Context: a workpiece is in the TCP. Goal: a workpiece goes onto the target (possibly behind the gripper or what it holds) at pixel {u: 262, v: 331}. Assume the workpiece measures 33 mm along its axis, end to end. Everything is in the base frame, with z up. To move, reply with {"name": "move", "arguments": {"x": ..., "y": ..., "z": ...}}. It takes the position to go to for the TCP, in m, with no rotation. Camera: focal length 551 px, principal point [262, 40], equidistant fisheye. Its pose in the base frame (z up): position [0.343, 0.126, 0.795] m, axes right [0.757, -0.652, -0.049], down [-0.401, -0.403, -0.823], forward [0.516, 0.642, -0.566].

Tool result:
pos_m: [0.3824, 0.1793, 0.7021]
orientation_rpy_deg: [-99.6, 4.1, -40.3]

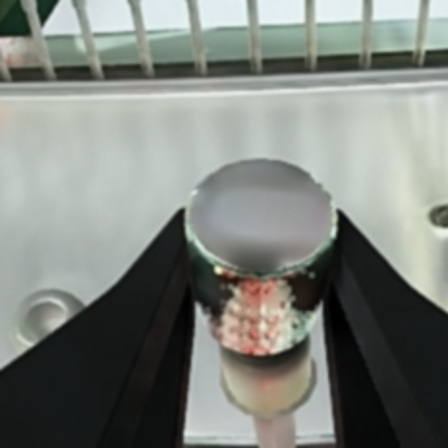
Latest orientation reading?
[-99.6, 4.1, -40.3]
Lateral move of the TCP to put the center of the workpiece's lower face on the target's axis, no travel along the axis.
{"name": "move", "arguments": {"x": 0.3797, "y": 0.1753, "z": 0.7021}}
